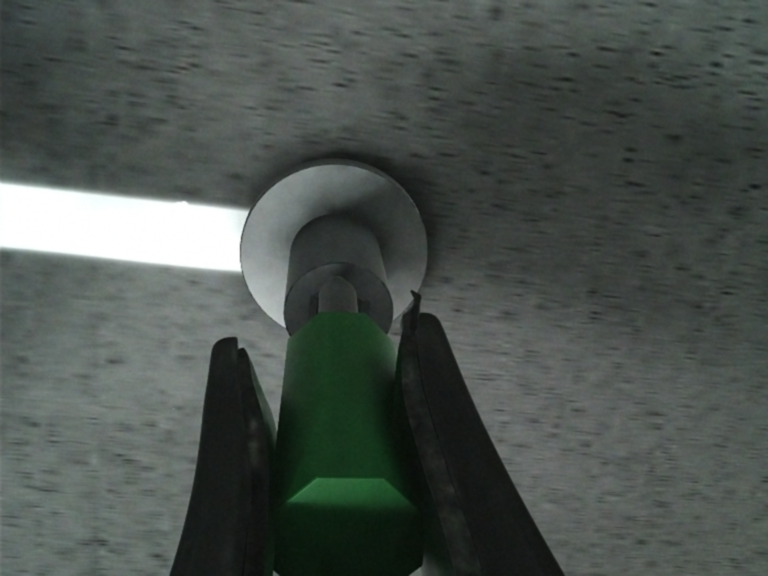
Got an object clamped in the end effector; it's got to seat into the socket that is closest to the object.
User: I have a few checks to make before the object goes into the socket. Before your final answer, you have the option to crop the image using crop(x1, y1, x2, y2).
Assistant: crop(210, 190, 410, 390)
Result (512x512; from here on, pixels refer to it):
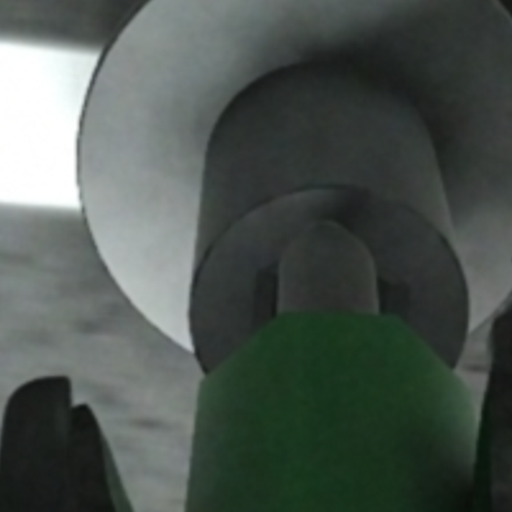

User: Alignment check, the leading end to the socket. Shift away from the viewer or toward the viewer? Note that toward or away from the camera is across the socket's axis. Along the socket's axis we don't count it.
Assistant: away

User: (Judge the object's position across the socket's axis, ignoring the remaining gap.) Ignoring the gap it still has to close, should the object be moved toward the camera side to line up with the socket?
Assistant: No

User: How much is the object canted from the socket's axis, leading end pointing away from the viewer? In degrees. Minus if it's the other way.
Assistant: 0.2

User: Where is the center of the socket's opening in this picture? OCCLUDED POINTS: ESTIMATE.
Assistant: (330, 317)

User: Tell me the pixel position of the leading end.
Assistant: (325, 237)

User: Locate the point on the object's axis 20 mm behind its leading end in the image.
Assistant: (329, 348)

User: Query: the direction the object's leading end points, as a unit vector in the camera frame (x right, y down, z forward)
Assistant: [-0.08, -0.37, 0.93]

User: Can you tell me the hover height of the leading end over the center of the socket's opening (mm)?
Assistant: 1

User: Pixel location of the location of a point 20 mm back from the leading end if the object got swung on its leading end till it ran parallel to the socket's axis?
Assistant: (332, 349)

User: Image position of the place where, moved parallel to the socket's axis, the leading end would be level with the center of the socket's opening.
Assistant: (325, 233)
